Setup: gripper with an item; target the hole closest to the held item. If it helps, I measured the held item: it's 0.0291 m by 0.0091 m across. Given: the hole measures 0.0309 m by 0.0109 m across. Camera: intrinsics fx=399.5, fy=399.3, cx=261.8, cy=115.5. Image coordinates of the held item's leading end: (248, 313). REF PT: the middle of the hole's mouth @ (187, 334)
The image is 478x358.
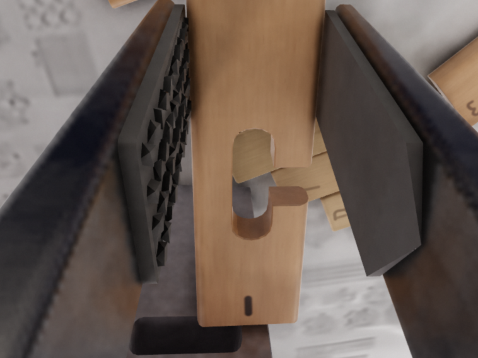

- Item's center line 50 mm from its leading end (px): (252, 160)
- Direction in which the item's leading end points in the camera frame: [-0.03, 0.93, 0.36]
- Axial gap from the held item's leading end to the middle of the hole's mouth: 3.1 mm
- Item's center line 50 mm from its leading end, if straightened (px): (274, 176)
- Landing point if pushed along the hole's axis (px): (246, 319)
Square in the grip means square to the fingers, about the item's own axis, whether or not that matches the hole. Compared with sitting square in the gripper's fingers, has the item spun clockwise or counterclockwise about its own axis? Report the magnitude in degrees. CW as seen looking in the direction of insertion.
Counterclockwise, 0.7 degrees
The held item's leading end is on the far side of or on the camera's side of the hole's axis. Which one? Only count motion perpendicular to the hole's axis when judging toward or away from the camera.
Far side
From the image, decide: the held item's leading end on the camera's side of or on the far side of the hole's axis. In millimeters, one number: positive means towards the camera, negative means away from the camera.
-6.4
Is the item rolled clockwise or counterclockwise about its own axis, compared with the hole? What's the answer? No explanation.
Clockwise
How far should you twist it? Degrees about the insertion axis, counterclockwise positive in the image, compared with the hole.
+2.5
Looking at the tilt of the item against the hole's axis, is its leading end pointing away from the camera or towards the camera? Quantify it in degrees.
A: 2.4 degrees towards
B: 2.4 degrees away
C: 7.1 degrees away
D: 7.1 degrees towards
D
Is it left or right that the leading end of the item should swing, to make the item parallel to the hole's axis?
Left
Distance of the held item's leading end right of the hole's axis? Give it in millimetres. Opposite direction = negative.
16.4
